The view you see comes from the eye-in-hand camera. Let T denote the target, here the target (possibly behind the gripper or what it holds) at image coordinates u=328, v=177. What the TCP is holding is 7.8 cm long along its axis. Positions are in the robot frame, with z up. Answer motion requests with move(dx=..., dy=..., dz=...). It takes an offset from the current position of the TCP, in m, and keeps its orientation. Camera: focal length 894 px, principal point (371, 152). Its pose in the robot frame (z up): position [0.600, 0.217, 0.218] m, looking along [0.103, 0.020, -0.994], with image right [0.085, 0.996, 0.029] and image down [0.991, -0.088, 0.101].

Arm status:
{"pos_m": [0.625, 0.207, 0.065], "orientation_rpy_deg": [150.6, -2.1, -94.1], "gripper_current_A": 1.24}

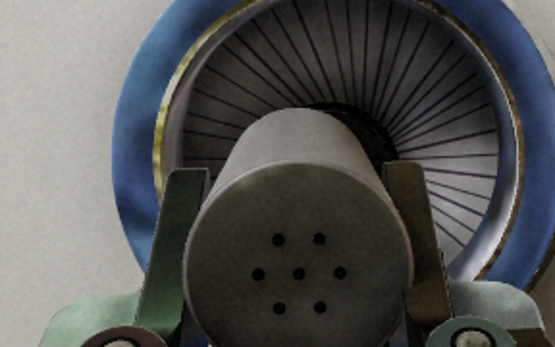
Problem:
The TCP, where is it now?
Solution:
[0.625, 0.207, 0.065]

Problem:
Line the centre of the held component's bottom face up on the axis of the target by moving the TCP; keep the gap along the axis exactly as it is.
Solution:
move(dx=0.001, dy=0.006, dz=0.000)

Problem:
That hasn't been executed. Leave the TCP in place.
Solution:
move(dx=0.000, dy=0.000, dz=0.000)

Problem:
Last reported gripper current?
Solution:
1.24 A
